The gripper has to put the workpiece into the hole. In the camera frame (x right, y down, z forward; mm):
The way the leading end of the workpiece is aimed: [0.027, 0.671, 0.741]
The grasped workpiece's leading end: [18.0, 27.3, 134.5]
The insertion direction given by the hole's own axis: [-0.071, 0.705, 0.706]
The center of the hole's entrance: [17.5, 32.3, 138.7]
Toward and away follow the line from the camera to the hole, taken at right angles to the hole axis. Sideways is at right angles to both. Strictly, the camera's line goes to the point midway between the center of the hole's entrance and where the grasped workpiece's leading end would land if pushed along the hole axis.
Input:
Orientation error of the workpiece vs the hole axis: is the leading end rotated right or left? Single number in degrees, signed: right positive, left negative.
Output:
4
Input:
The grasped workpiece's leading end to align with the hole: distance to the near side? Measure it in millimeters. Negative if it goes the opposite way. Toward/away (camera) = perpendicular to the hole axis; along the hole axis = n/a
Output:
0.6
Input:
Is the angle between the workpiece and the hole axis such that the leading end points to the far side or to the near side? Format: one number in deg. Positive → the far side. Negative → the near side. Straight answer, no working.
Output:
4
